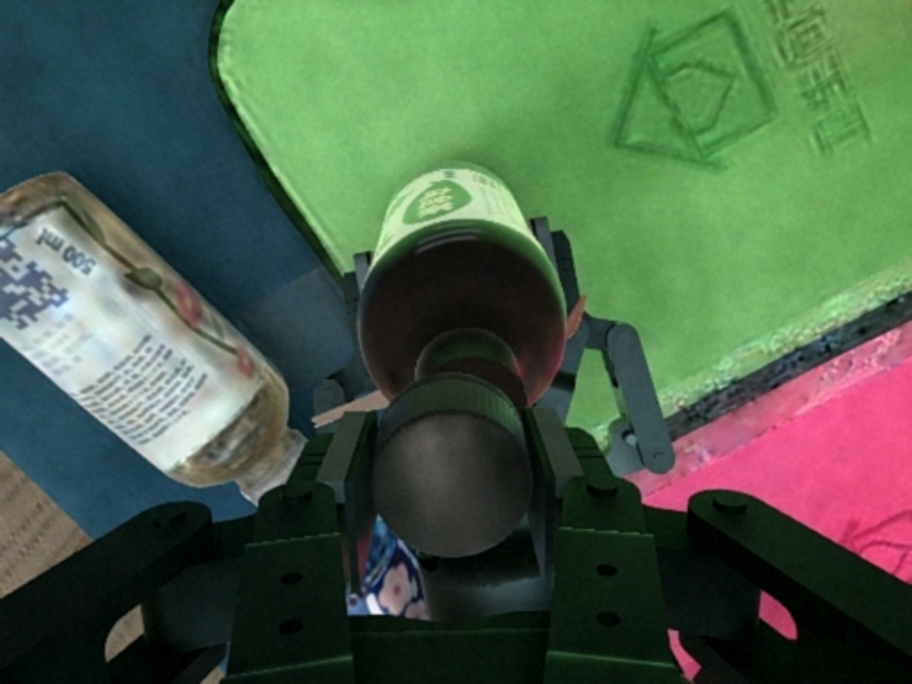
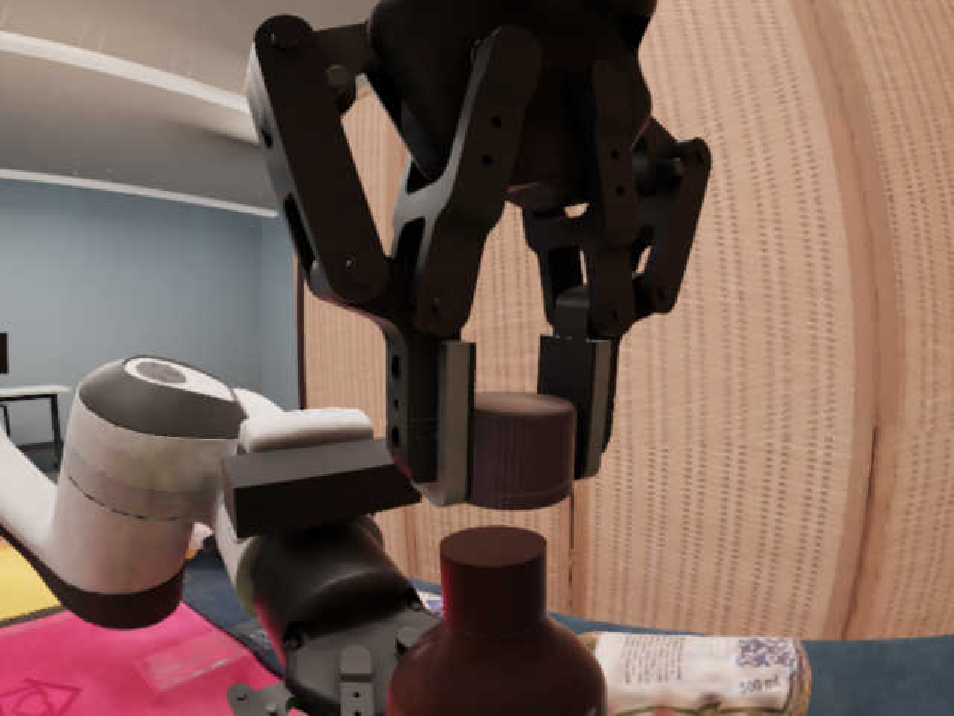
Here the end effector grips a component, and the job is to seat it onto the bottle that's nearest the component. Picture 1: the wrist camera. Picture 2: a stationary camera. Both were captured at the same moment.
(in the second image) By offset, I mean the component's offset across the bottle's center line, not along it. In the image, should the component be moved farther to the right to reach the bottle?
No

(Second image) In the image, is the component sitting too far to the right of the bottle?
Yes

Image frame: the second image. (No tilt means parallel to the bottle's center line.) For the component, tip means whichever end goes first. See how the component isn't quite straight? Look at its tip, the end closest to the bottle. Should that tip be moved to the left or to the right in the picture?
Right

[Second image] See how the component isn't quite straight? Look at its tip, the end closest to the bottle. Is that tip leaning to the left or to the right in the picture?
Left

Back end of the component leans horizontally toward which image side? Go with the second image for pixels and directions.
Right

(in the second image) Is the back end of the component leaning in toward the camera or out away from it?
toward

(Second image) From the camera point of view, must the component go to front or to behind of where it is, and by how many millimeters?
To front, 3.0 mm
